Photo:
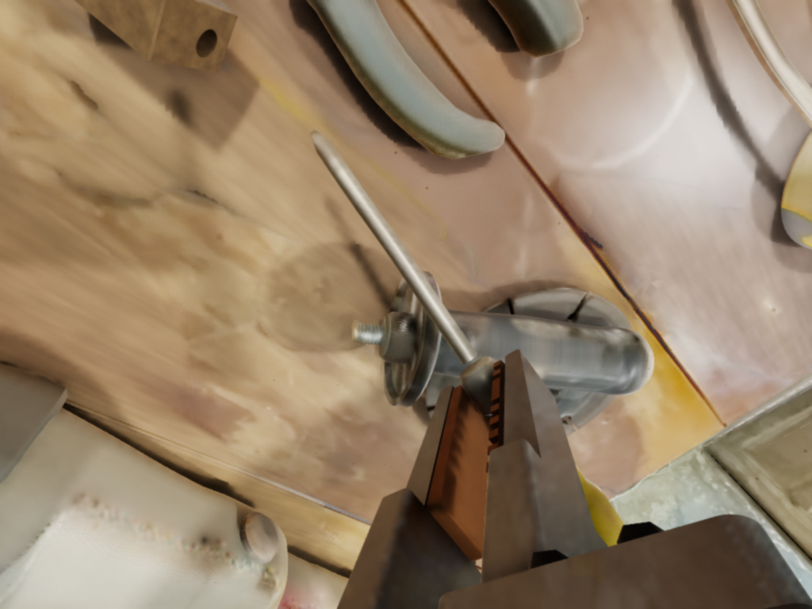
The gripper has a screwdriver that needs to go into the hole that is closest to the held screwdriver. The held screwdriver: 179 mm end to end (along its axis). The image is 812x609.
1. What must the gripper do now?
Swing the screwdriver's back end 16.1° toward the top of the picture and 4.4° away from the viewer, pivoting on its leading end. Move the screwdriver 2.1 mm toward the viewer. Then push it straight in.
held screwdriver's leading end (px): (312, 131)
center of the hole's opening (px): (206, 43)
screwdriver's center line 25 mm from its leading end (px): (367, 212)
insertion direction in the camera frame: [-0.77, -0.63, -0.02]
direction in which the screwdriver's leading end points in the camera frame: [-0.56, -0.83, 0.00]
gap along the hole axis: 32.9 mm
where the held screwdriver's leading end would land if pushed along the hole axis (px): (211, 47)
